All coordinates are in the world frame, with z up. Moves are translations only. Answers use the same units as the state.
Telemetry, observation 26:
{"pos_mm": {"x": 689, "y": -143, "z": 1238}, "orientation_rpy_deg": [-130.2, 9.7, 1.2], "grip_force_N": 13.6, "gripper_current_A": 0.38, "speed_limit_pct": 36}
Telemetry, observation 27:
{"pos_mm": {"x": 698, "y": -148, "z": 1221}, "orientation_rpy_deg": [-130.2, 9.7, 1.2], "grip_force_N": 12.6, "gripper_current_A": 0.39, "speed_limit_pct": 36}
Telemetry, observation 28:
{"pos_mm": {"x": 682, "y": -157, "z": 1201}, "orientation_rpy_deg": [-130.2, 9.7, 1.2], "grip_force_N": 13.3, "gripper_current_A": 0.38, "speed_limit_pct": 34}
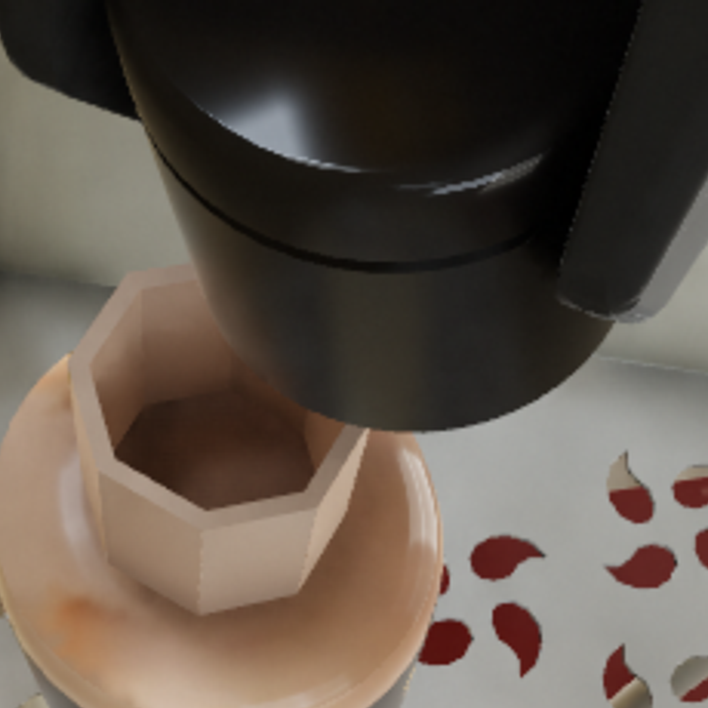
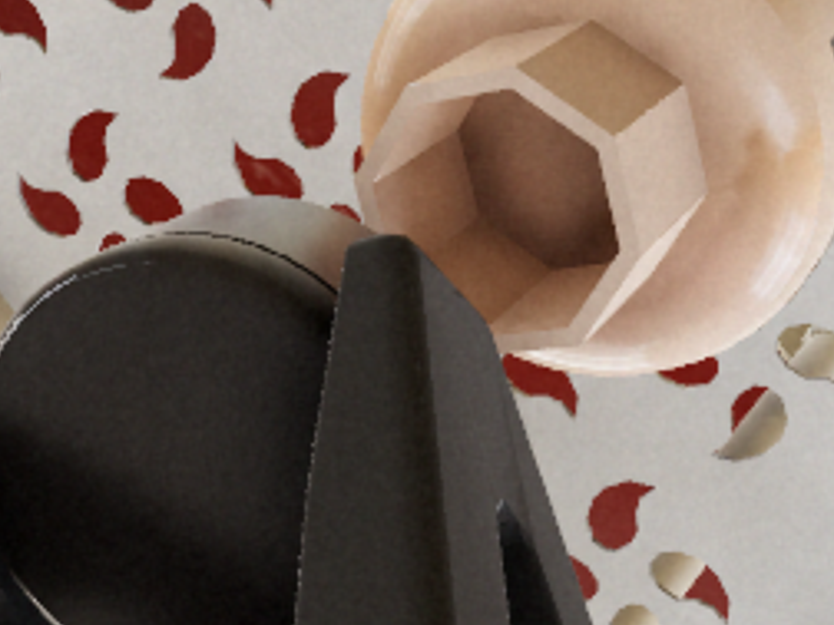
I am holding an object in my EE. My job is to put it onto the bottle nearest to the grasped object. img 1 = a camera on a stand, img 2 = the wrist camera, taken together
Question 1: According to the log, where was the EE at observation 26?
{"x": 689, "y": -143, "z": 1238}
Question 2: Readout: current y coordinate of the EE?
-157 mm
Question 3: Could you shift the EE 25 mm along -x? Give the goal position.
{"x": 657, "y": -157, "z": 1201}
